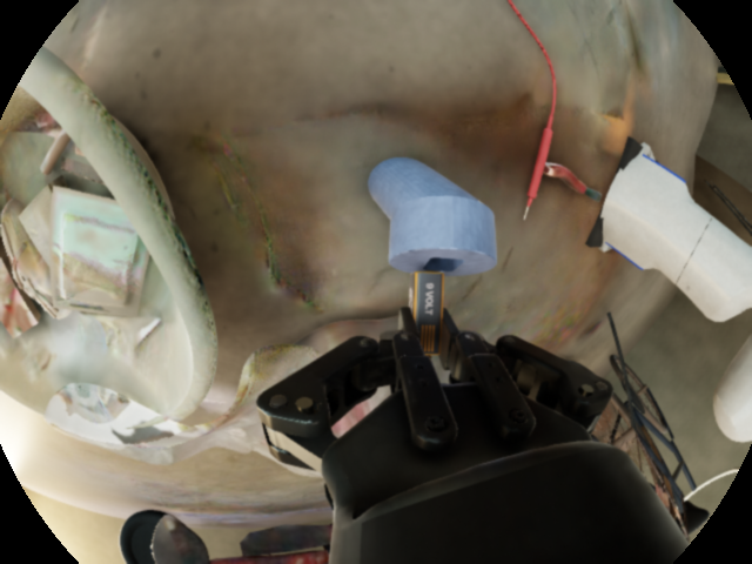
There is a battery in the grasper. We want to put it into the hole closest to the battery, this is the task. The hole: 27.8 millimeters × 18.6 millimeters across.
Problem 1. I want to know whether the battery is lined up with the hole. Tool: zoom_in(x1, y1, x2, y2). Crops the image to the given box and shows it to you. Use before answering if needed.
zoom_in(360, 240, 520, 400)
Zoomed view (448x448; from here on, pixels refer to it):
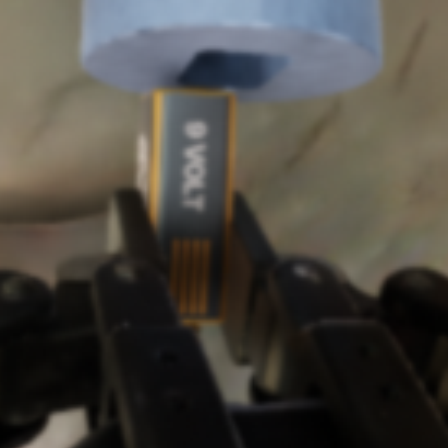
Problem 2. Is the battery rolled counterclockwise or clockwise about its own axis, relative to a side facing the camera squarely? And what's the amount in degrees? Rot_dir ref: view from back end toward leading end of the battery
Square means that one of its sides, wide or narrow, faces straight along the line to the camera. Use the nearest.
10 degrees clockwise
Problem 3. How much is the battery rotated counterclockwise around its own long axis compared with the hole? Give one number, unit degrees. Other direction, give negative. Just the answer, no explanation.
0
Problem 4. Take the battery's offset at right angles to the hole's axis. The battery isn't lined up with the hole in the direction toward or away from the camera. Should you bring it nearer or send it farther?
Nearer
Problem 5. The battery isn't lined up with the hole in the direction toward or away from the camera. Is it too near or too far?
Too far
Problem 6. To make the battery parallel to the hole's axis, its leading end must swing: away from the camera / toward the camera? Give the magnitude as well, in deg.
8 degrees away
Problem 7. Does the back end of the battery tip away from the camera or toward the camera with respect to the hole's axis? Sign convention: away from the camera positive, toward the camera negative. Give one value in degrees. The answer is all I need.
8
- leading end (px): (185, 94)
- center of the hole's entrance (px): (231, 71)
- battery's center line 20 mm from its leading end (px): (182, 191)
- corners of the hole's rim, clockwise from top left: (199, 49), (298, 56), (257, 89), (173, 83)
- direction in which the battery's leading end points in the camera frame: [0.04, -1.00, 0.04]
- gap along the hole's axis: 2.9 mm
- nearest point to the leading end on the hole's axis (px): (231, 85)
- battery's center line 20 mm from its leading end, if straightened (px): (182, 191)
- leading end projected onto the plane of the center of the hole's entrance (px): (185, 81)
